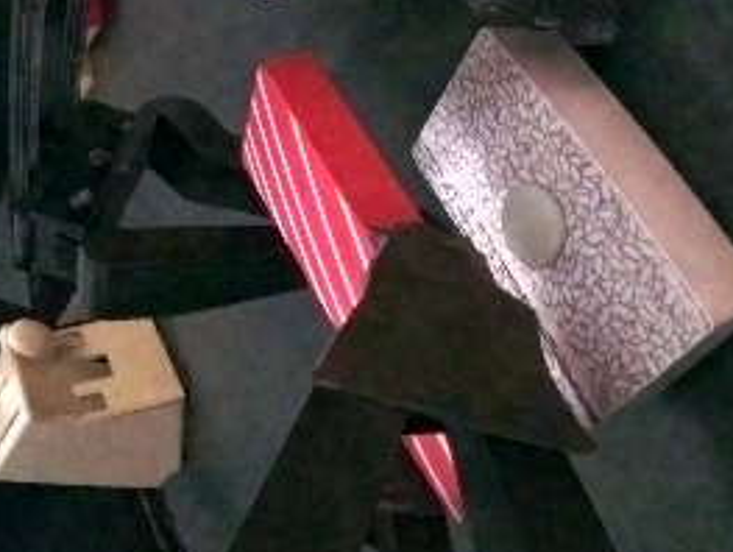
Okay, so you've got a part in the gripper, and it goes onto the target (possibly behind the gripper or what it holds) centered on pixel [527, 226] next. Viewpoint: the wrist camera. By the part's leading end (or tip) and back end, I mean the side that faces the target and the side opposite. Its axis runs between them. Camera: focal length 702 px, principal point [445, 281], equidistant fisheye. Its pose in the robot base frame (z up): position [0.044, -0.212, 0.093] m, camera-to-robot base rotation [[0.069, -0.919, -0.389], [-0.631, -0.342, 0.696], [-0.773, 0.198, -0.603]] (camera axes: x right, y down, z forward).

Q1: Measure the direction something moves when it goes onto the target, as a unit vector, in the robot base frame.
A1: [0.00, 0.00, -1.00]
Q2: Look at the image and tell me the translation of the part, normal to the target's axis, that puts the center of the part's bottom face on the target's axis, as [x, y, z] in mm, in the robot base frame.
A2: [2.7, -1.4, 0.0]
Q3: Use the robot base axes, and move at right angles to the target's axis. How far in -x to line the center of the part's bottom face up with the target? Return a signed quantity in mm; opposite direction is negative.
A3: -2.7
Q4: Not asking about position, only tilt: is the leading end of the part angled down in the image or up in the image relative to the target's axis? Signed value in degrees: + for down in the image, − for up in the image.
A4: -7
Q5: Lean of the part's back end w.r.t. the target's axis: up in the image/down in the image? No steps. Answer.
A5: Down
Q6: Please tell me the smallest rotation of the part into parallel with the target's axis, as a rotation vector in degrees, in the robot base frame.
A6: [1, 8, 0]
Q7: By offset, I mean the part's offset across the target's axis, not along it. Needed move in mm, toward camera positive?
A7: 2.4 mm
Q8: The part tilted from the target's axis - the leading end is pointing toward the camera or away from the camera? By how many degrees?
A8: Toward, 4°
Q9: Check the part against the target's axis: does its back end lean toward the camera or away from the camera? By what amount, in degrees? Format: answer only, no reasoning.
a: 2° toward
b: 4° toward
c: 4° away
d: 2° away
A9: c
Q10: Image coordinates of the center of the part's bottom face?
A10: [402, 265]
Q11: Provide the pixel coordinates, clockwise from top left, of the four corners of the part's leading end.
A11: [309, 47], [577, 444], [502, 494], [285, 145]
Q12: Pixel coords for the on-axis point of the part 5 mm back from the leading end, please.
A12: [375, 275]
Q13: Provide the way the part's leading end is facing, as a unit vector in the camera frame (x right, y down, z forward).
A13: [0.78, -0.32, 0.53]
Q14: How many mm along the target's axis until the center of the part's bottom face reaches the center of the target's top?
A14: 26.4 mm
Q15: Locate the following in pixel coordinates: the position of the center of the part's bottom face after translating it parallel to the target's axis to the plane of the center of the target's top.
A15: [520, 238]
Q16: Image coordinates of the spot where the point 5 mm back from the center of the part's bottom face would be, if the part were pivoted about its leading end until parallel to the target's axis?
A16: [375, 271]
